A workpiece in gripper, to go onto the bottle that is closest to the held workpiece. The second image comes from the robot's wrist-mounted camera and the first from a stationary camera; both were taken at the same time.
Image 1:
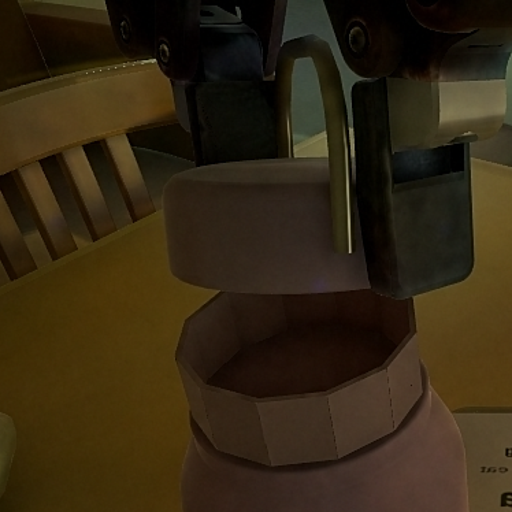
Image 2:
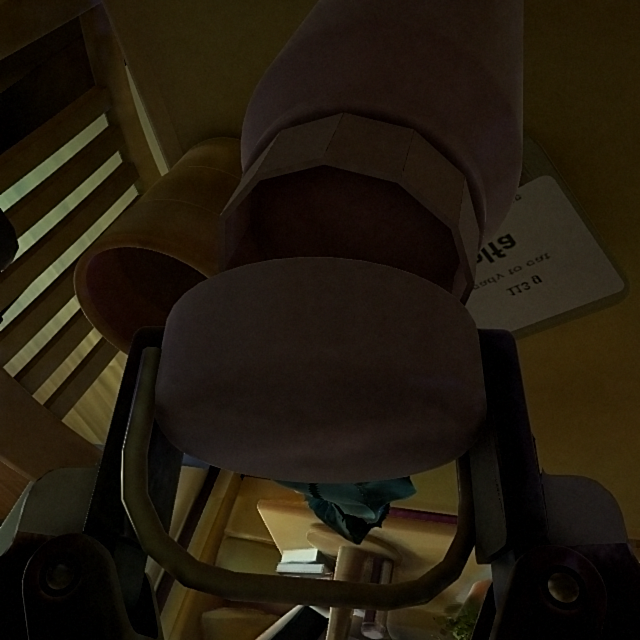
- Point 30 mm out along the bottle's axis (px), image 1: [274, 202]
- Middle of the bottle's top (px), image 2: [339, 276]
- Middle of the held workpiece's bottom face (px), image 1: [315, 261]
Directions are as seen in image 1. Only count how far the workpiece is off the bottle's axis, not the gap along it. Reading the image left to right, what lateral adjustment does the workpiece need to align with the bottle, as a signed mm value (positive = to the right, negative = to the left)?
-6.0 mm
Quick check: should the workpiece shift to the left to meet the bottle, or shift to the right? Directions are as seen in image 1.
It should shift to the left.
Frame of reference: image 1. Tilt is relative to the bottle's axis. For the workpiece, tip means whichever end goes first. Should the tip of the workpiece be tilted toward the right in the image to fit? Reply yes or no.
yes
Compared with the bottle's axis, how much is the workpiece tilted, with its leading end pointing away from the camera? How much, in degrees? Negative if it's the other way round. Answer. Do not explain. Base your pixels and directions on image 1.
-17
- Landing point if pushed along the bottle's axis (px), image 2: [336, 299]
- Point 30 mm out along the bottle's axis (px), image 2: [300, 390]
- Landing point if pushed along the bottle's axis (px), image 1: [323, 313]
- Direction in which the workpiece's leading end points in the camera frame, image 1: [0.01, 0.96, 0.29]
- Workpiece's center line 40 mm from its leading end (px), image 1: [302, 67]
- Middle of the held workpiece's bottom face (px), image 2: [321, 346]
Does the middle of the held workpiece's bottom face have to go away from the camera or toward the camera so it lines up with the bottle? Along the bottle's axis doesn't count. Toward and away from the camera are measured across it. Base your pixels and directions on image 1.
Toward
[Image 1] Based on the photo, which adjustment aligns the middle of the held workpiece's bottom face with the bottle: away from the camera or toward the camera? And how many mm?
Toward, 3.0 mm
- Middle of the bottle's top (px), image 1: [298, 325]
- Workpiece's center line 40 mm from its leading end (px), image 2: [314, 566]
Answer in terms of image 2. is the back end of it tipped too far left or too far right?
right
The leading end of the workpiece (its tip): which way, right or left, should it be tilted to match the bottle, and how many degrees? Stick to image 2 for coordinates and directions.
Right, 14°
